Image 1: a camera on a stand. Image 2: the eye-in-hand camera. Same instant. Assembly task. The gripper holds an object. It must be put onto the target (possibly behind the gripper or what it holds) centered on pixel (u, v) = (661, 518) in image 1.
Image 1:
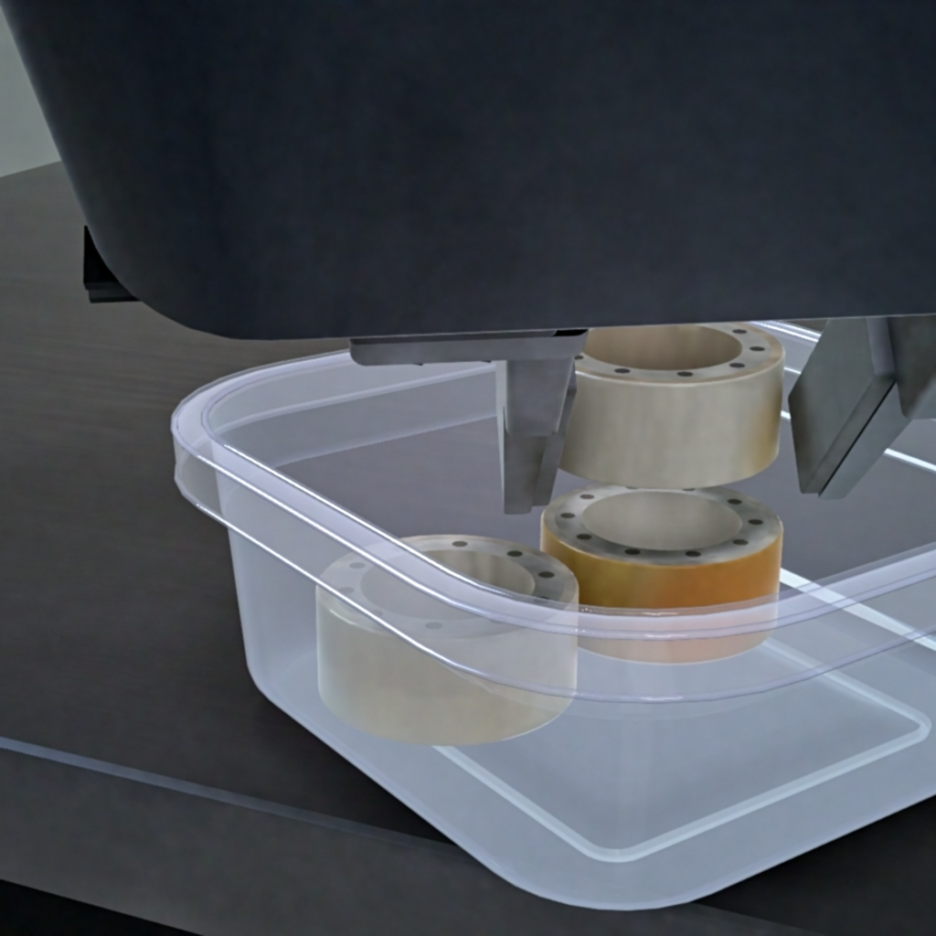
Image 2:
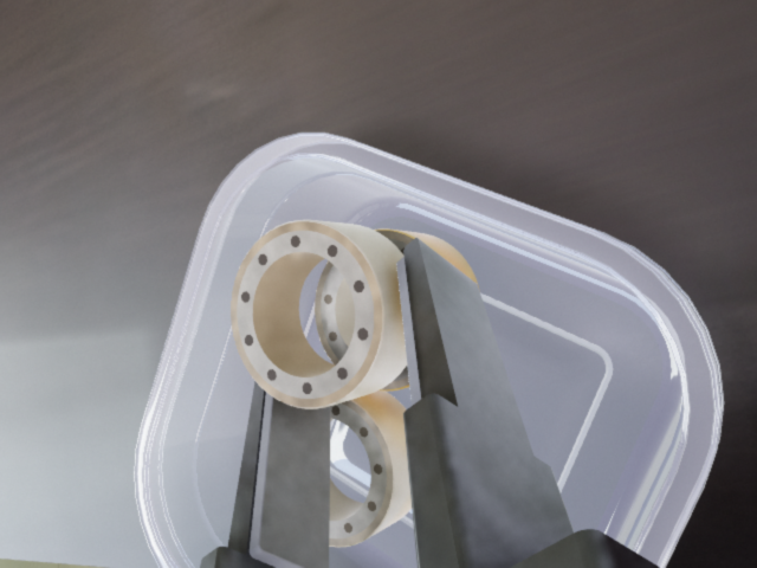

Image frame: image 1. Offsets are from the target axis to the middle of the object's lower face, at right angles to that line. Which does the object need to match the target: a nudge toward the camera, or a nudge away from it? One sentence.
It needs a nudge toward the camera.
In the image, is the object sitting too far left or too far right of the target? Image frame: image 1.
Left
